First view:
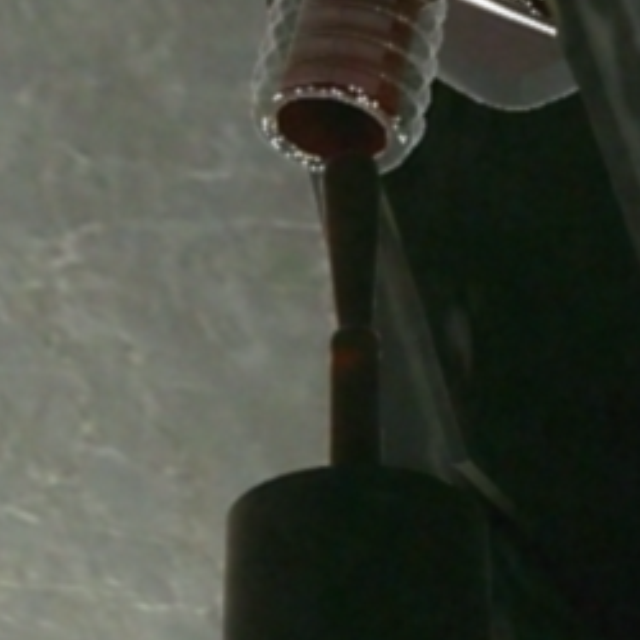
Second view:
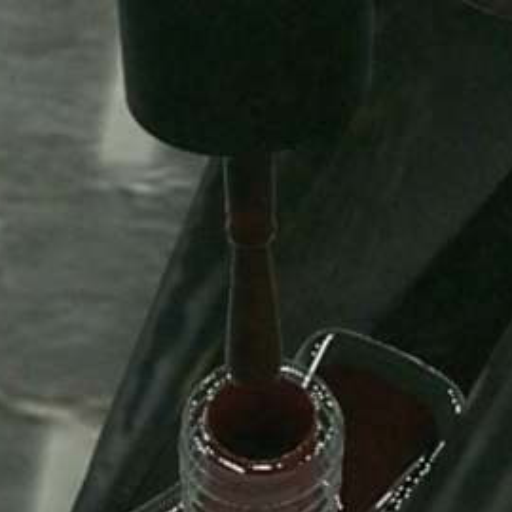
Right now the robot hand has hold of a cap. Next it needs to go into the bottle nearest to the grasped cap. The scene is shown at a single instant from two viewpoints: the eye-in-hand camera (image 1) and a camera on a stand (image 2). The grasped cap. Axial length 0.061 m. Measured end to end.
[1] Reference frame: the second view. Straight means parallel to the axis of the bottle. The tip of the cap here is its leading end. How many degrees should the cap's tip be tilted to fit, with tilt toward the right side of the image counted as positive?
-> -3°
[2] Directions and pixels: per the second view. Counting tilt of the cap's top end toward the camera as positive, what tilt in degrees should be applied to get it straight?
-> 12°
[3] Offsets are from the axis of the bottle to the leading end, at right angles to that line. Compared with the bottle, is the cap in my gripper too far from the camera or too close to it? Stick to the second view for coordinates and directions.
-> It's too far from the camera.
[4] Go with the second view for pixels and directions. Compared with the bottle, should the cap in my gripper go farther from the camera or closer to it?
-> It should go closer to the camera.
